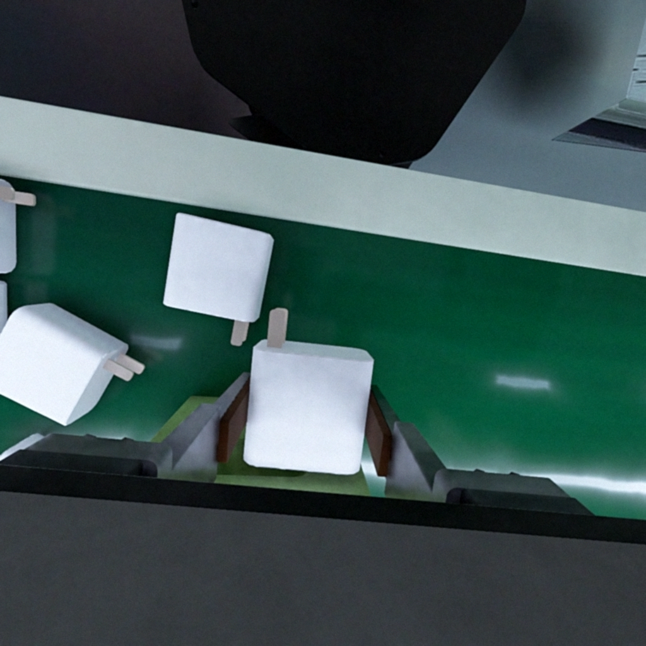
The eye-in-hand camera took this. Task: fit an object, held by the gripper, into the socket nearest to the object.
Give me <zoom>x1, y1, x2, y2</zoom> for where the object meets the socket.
<zoom>120, 190, 470, 540</zoom>
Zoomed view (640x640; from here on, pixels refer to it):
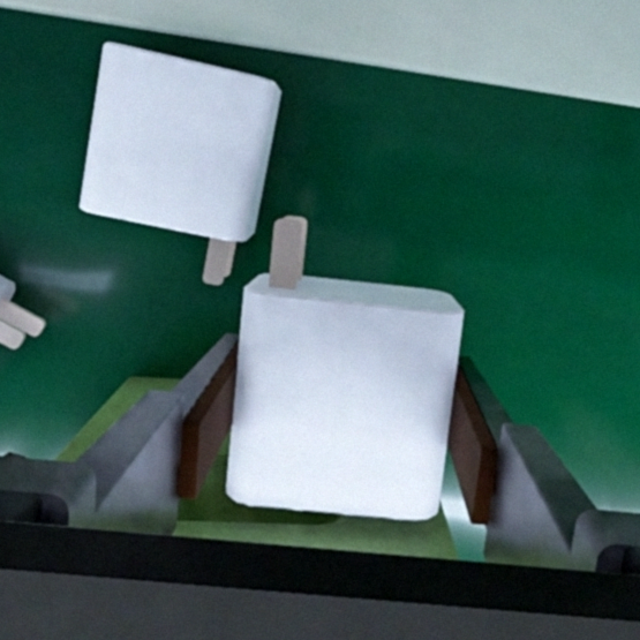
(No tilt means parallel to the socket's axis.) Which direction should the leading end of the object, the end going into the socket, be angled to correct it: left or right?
right
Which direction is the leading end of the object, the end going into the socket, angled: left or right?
left
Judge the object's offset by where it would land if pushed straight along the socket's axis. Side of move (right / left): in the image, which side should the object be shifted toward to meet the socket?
Left
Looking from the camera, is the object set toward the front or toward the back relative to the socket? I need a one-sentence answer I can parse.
It is set toward the front.
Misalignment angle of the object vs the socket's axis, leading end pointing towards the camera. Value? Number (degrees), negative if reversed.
3
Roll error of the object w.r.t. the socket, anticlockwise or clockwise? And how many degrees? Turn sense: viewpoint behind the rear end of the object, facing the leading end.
3° clockwise
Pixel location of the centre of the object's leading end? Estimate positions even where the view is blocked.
(334, 483)
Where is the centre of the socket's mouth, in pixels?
(243, 485)
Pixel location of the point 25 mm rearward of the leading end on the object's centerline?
(344, 387)
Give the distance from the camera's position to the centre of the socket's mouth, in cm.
15.8 cm
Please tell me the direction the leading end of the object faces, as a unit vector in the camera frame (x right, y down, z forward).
[-0.11, 0.99, 0.09]
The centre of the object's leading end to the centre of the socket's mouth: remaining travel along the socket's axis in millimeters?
3.0 mm
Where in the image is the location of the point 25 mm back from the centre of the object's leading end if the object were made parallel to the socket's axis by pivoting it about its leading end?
(341, 389)
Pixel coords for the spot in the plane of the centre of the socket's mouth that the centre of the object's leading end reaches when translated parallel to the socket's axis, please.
(333, 494)
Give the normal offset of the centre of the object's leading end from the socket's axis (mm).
22.9
